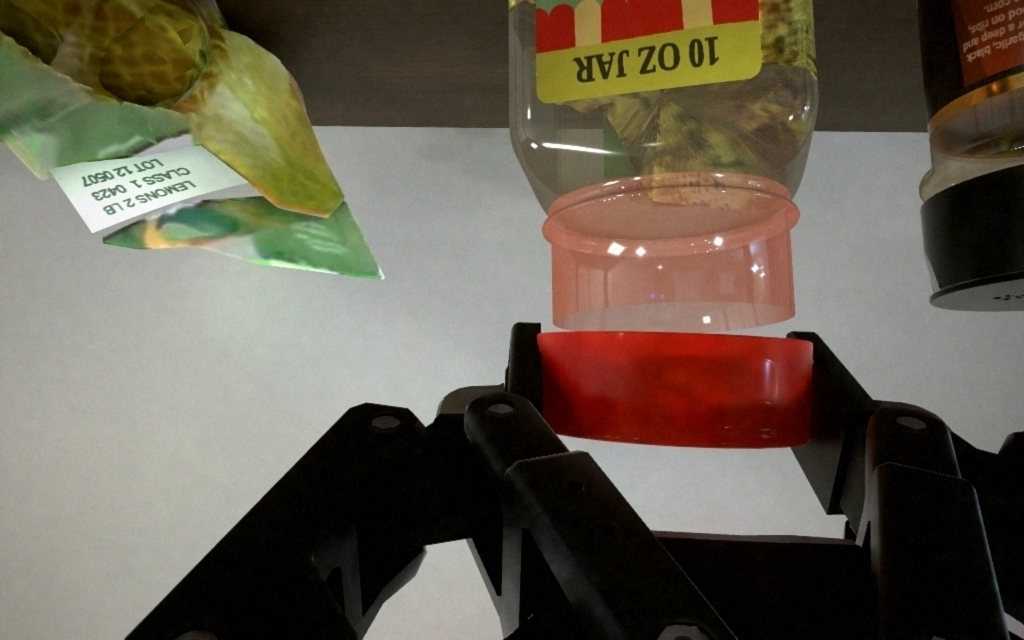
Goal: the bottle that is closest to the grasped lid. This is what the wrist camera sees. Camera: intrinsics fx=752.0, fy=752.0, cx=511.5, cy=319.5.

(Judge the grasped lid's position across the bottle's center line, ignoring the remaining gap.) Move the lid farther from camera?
No
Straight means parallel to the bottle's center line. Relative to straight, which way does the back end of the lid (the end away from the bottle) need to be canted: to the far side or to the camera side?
Camera side
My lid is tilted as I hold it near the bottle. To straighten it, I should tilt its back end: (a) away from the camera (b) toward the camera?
b
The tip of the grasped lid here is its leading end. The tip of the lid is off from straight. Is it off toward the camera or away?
toward
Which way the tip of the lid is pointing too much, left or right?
It points too much to the right.
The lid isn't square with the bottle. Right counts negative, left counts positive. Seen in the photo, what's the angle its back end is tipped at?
4°
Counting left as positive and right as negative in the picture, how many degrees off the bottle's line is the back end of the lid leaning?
4°
